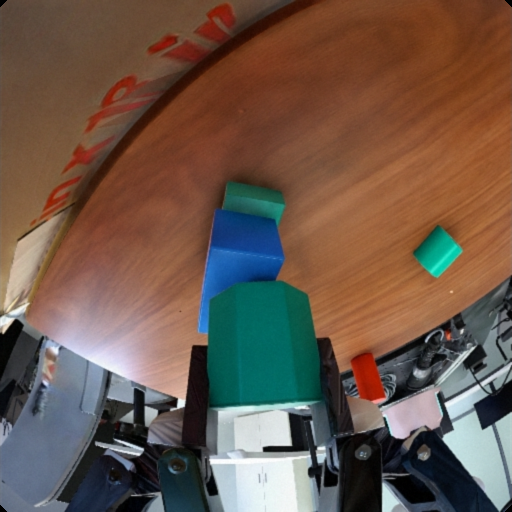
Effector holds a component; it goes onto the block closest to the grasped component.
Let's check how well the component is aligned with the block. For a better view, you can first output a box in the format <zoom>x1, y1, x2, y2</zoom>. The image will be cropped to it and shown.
<zoom>160, 150, 470, 460</zoom>
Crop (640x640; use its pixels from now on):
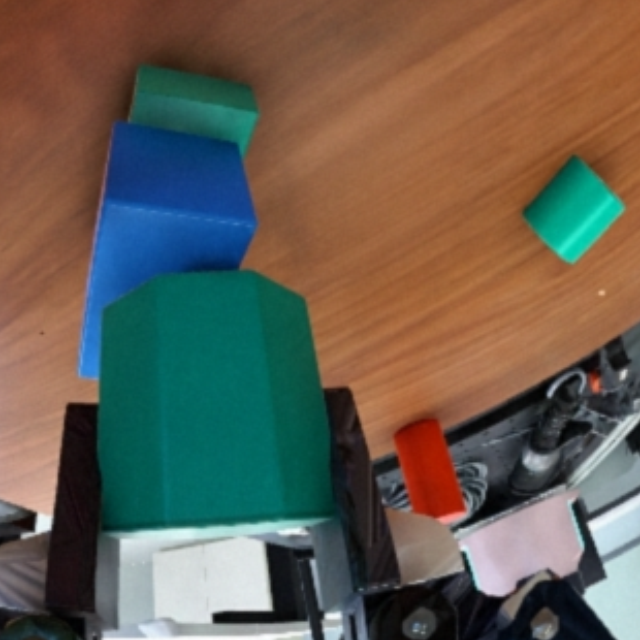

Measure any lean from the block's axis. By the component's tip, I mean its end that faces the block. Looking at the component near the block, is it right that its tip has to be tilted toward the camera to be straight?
No

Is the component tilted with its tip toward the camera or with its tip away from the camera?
It's tilted 11° with its tip toward the camera.

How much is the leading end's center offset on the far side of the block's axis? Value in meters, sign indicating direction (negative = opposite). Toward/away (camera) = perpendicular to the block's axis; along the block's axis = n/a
-0.0086

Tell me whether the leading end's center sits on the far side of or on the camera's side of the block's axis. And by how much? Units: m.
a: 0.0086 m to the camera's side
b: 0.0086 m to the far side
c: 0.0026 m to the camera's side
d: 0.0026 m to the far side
a

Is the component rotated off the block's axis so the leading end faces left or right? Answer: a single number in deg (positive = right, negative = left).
0
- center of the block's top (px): [152, 315]
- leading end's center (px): [203, 321]
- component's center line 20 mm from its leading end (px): [211, 420]
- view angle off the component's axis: 63 degrees
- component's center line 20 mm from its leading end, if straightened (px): [211, 413]
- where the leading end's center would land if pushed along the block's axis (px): [200, 287]
